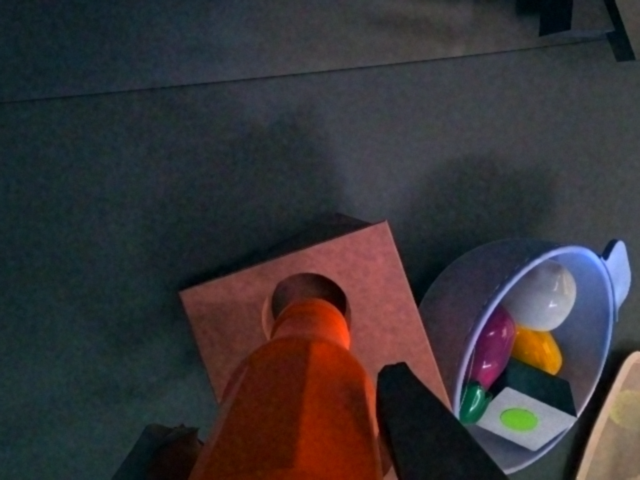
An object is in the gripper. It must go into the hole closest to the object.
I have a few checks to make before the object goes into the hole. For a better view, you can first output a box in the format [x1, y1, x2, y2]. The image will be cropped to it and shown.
[190, 130, 540, 480]
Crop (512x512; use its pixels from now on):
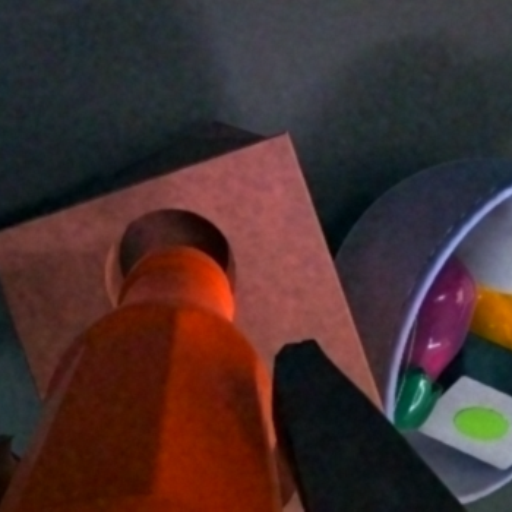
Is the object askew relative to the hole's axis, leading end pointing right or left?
Right
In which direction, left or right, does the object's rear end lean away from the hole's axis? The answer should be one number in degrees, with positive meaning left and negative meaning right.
2.0
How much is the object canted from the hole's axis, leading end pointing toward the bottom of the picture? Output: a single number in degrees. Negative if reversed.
-10.4
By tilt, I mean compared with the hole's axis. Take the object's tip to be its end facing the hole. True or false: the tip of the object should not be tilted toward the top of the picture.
True
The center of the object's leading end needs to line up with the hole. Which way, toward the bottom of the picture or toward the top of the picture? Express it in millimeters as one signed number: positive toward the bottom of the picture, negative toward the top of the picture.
-1
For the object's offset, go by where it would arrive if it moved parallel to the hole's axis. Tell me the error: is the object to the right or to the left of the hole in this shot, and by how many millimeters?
To the right, 2 millimeters
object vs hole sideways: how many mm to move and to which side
2 mm, left
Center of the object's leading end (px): [177, 294]
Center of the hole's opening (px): [170, 274]
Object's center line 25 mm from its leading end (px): [167, 363]
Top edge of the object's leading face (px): [176, 243]
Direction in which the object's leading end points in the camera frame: [0.04, -0.18, 0.98]
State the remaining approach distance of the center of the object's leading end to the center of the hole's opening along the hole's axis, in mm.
Can't tell exactly from nearly end-on: roughly 8 to 23 mm. A look from the side would settle it.
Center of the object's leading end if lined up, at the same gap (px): [167, 290]
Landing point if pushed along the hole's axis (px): [178, 277]
